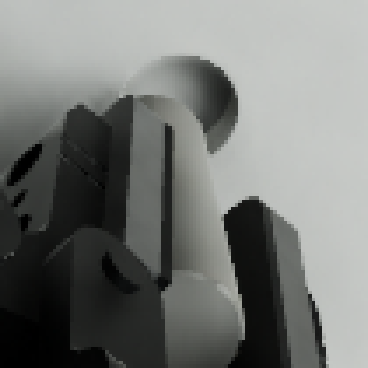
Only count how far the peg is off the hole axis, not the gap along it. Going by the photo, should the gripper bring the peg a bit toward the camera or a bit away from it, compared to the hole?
A bit toward the camera, 3 mm.

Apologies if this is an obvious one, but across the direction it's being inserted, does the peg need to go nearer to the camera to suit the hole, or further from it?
nearer

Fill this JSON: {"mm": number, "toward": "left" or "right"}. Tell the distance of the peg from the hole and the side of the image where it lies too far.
{"mm": 5, "toward": "left"}

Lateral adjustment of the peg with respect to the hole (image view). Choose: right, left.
Right

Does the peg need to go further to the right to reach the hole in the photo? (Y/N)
Y
